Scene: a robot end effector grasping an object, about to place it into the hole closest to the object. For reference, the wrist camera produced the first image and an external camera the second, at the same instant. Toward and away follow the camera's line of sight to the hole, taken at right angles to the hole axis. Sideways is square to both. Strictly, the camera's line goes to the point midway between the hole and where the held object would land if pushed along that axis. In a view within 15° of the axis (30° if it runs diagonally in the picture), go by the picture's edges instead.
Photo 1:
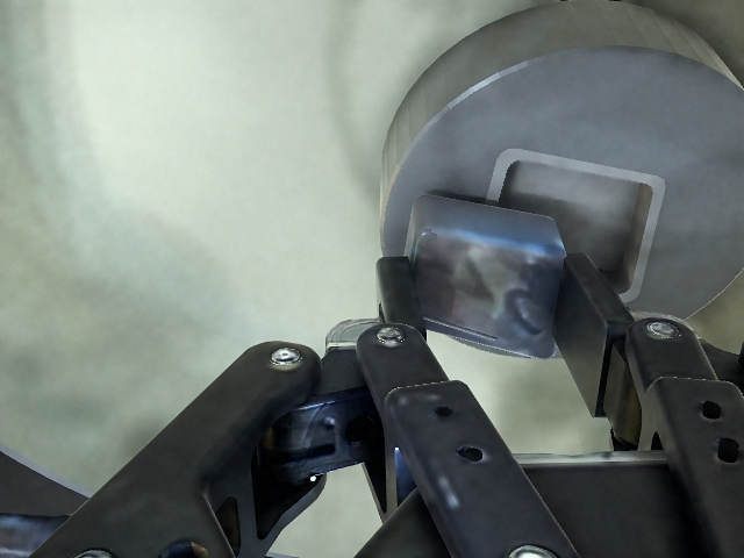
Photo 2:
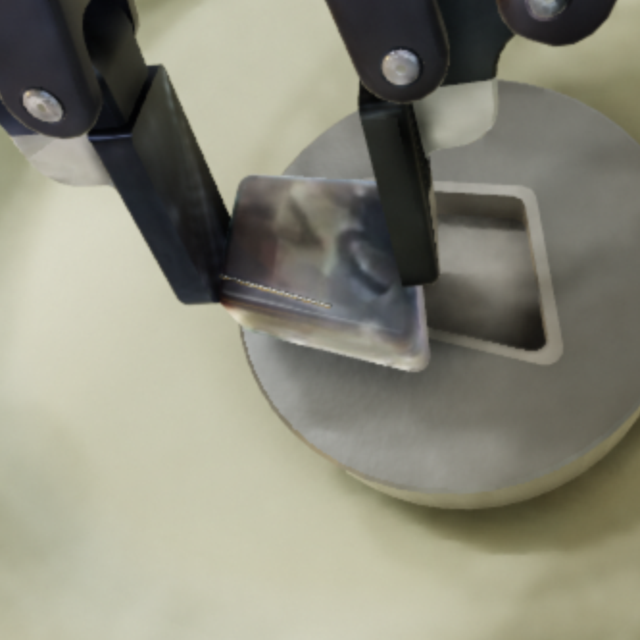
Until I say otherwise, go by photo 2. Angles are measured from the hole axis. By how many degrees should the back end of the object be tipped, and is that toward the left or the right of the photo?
2°, toward the left.

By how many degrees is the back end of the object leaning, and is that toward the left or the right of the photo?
2°, toward the right.

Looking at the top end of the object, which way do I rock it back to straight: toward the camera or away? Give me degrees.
Toward the camera, 3°

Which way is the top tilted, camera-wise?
Away from the camera.
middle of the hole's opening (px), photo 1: (573, 232)
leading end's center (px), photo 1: (482, 260)
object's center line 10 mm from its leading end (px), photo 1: (487, 286)
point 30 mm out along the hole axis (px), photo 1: (599, 316)
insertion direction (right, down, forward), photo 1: [0.02, -0.67, 0.74]
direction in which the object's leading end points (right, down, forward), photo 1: [0.01, -0.63, 0.78]
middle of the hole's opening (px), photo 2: (450, 264)
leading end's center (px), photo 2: (341, 289)
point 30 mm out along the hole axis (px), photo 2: (428, 185)
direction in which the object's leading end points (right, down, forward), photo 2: [0.16, 0.36, 0.92]
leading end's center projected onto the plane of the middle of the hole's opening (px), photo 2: (348, 298)
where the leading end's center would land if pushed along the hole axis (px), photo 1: (481, 248)
